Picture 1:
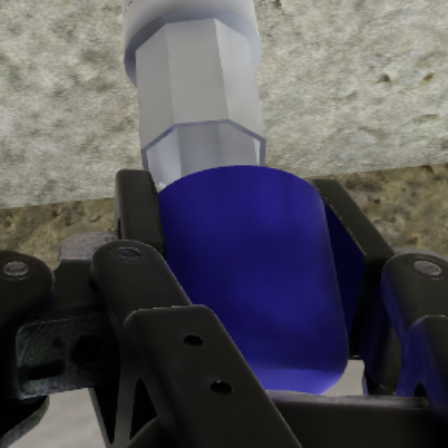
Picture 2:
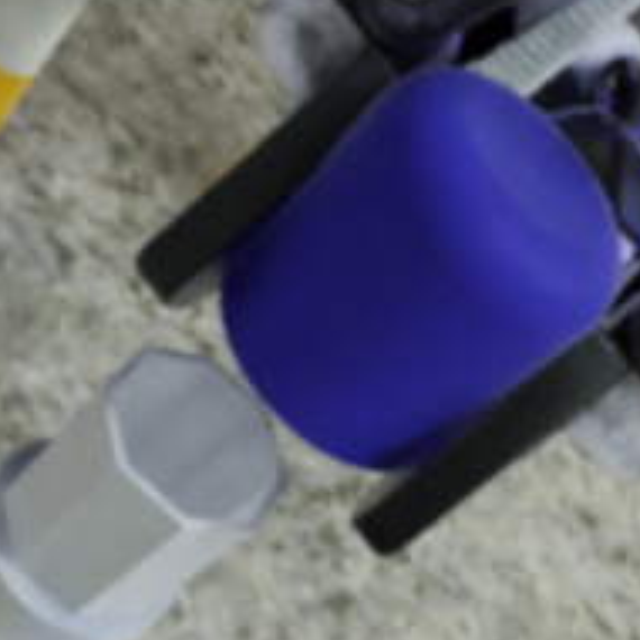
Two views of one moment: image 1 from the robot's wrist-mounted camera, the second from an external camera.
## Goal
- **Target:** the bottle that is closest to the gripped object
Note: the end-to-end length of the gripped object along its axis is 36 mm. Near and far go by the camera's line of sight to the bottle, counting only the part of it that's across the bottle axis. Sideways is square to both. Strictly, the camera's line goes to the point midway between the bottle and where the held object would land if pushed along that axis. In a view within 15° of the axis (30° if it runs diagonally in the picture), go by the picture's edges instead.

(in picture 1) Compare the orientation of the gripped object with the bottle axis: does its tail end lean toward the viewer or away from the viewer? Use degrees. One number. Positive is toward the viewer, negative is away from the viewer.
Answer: 0.7

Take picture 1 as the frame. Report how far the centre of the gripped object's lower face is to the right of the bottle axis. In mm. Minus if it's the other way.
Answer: 4.8

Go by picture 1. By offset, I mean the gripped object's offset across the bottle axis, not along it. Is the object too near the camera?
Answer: Yes
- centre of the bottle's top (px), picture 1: x=202, y=160
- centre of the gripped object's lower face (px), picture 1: x=232, y=218
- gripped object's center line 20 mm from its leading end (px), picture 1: x=242, y=305
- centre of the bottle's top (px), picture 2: x=199, y=436
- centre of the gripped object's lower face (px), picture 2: x=336, y=350
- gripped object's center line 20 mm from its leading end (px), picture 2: x=438, y=257
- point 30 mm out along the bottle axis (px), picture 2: x=334, y=318
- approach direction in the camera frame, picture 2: [-0.61, 0.43, 0.67]
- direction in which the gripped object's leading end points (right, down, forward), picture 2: [-0.59, 0.45, 0.67]
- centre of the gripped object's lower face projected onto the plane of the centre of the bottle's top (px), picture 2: x=243, y=428
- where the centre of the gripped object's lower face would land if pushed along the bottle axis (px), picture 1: x=221, y=138
